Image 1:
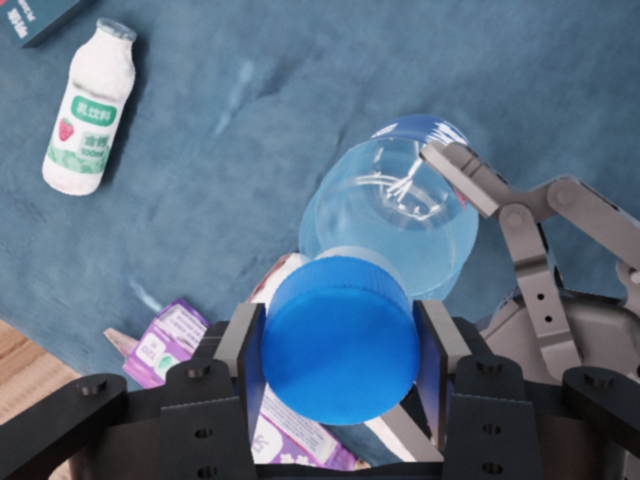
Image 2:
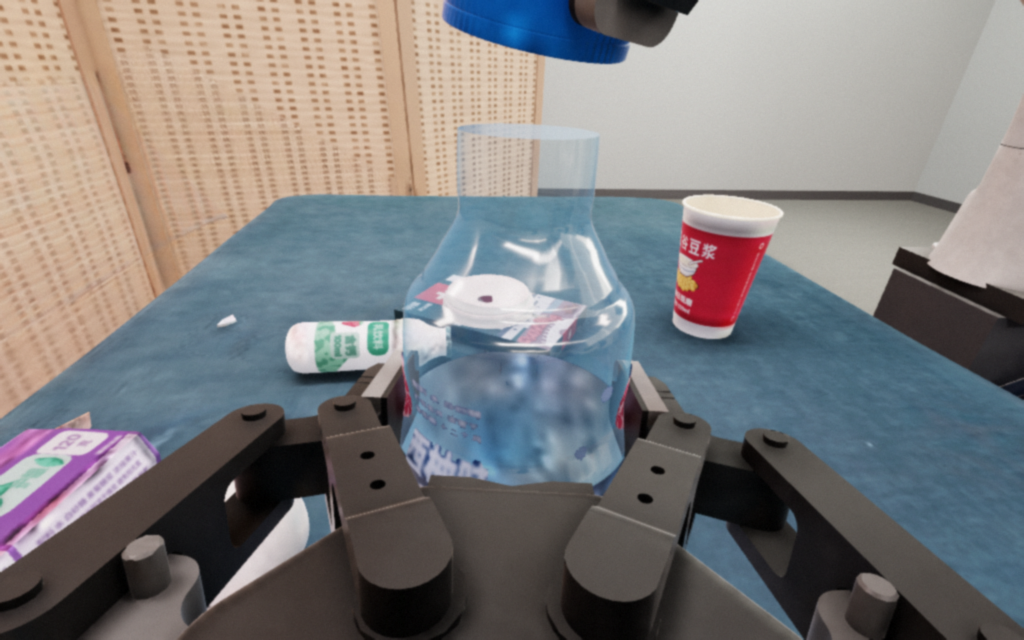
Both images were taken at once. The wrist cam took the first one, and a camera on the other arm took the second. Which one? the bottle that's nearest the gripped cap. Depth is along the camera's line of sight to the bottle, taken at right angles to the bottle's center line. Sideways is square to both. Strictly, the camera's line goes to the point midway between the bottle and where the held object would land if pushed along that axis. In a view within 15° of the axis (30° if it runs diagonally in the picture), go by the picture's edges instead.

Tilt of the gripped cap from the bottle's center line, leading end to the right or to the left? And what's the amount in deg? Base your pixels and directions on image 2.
left, 9°
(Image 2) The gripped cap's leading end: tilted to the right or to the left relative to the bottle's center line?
left
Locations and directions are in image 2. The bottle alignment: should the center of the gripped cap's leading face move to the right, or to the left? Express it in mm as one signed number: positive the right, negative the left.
-1
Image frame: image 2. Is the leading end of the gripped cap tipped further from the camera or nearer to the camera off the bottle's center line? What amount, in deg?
further, 11°
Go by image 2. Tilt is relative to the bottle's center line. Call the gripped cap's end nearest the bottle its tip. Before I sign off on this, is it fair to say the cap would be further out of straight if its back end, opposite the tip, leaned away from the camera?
No
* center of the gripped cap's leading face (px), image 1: (339, 322)
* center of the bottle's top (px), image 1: (353, 296)
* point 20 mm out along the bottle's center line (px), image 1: (338, 326)
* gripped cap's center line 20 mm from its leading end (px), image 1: (340, 360)
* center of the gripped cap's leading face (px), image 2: (535, 36)
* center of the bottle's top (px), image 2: (528, 129)
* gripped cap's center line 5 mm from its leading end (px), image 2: (540, 10)
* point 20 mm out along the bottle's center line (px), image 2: (533, 31)
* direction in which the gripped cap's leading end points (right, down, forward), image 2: [-0.19, 0.76, 0.62]
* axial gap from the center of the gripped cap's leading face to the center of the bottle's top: 19 mm
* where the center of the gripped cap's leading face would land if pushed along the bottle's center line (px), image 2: (530, 129)
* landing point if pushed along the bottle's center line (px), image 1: (353, 294)
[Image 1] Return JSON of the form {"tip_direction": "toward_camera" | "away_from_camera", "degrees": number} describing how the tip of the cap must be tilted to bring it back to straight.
{"tip_direction": "toward_camera", "degrees": 6}
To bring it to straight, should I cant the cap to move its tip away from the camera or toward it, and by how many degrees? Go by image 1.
Tip toward the camera, 6°
